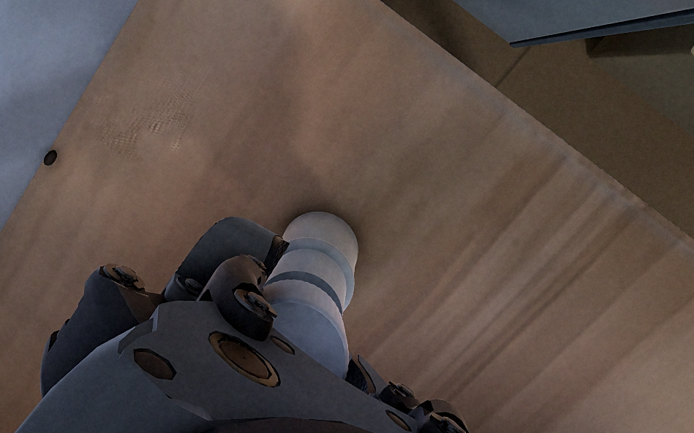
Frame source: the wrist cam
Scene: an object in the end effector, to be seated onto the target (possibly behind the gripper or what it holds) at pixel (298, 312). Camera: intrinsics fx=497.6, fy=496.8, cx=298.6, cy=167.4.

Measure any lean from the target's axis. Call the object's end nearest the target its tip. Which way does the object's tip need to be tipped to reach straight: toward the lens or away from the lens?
Toward the lens, by 13°.
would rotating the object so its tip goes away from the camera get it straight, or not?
no
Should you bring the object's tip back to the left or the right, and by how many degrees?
The right, 4°
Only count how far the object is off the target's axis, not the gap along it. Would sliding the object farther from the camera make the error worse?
Yes
